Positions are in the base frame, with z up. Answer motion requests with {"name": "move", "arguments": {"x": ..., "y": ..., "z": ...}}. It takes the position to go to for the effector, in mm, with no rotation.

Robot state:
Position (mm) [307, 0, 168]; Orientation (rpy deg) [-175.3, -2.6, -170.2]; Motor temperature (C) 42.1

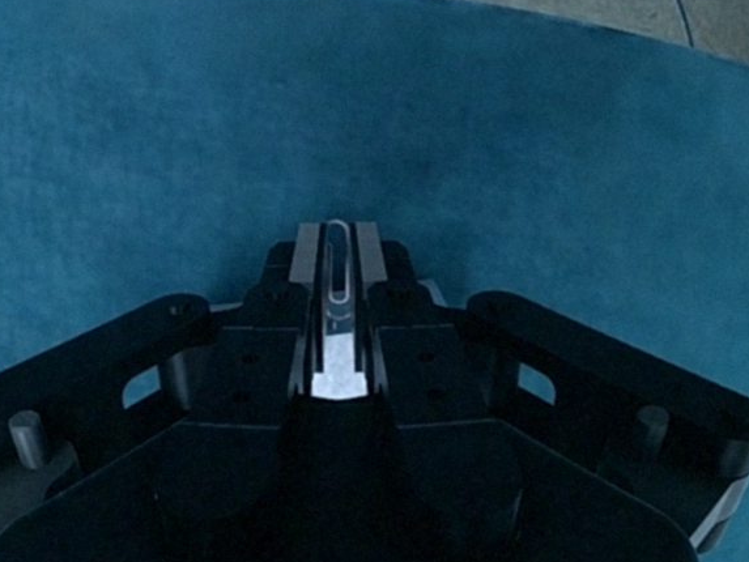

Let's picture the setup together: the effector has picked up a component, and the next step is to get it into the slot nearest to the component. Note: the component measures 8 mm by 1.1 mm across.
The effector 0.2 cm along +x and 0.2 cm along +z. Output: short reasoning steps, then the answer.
Now at [307, 0, 168]
Move by [2, 0, 2]
x: 307 + 2 = 309
y: 0 + 0 = 0
z: 168 + 2 = 170
=> {"name": "move", "arguments": {"x": 309, "y": 0, "z": 170}}
